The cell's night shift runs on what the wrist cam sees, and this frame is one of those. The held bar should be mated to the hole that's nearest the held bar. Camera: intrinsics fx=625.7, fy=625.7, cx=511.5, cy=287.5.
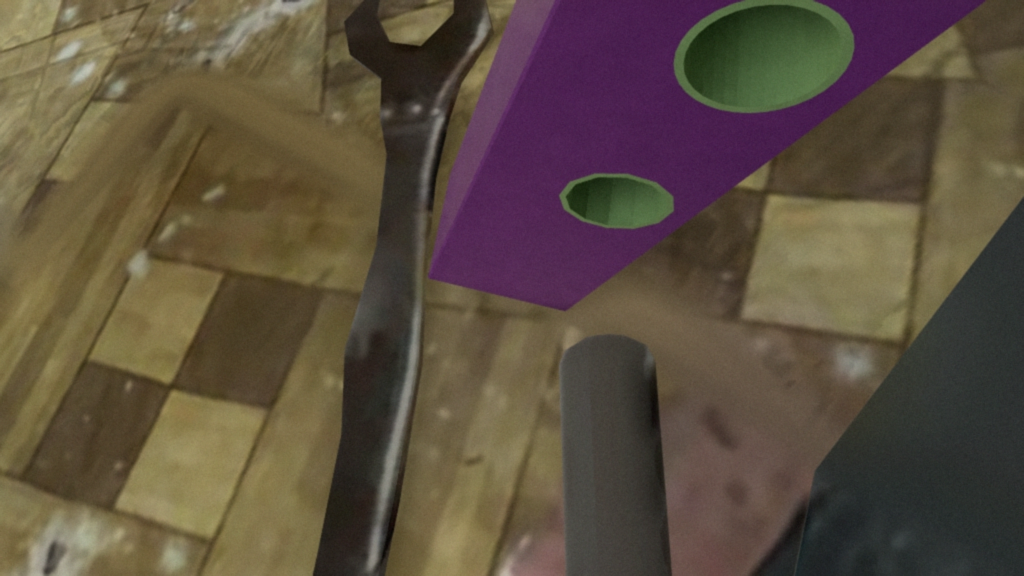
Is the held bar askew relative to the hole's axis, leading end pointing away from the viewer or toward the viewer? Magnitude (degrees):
toward, 4°
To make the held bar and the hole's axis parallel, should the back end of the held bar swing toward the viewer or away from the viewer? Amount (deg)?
toward, 4°
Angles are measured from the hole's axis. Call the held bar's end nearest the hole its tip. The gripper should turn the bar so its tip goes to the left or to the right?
So the tip goes to the right.
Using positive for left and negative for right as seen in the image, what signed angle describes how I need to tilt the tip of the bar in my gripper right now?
-9°
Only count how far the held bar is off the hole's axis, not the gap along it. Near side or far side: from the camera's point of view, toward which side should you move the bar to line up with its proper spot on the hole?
Near side
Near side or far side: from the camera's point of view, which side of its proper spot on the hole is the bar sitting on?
Far side
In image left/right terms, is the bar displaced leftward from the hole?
No
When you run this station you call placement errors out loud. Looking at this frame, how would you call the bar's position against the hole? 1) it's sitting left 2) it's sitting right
2
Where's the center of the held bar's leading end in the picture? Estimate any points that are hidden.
[606, 335]
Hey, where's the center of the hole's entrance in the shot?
[616, 203]
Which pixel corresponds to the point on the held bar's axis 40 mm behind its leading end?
[616, 542]
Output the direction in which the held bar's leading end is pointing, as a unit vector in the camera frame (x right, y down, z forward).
[0.00, -0.96, 0.29]
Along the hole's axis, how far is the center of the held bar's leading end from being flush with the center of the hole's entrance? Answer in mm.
25.0 mm
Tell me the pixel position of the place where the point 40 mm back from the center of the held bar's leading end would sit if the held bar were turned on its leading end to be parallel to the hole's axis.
[583, 540]
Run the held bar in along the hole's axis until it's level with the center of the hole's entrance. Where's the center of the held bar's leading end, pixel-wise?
[618, 228]
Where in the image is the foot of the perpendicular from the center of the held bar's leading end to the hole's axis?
[603, 318]
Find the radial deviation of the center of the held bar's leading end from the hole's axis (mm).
11.5 mm
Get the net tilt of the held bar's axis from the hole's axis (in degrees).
10°
